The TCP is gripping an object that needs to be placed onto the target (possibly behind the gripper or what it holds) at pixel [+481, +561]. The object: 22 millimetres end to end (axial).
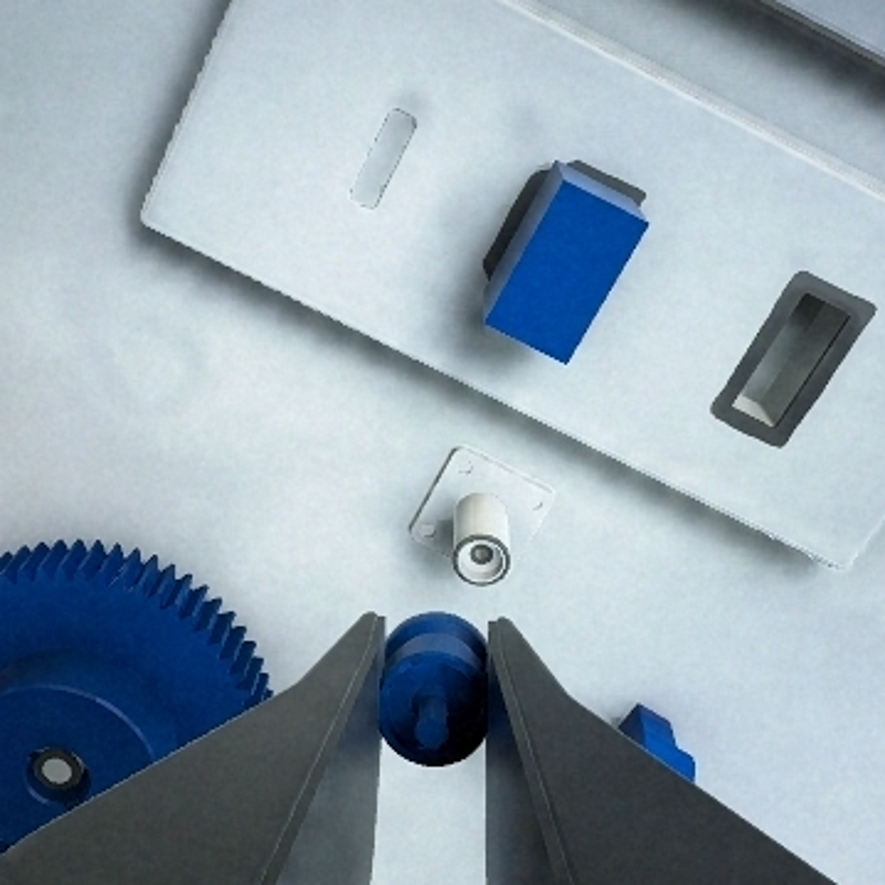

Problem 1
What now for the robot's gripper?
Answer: Swing the object's rear end 14° away from the camera, pivoting on its leading end. Move the object 6 mm right and 3 mm towards the camera. Then guide it straight on.
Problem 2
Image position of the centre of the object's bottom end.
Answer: x=436, y=667
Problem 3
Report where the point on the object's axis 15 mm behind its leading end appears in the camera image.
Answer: x=433, y=710
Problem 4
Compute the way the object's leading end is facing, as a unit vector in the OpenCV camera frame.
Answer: [0.08, -0.06, 0.99]
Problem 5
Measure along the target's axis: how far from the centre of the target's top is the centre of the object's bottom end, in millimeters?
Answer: 24 mm
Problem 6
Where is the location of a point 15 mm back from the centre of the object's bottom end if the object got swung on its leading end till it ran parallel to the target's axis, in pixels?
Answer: x=432, y=740
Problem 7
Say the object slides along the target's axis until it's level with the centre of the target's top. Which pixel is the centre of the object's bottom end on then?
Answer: x=441, y=576
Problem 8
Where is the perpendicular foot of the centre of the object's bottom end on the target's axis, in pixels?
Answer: x=482, y=651
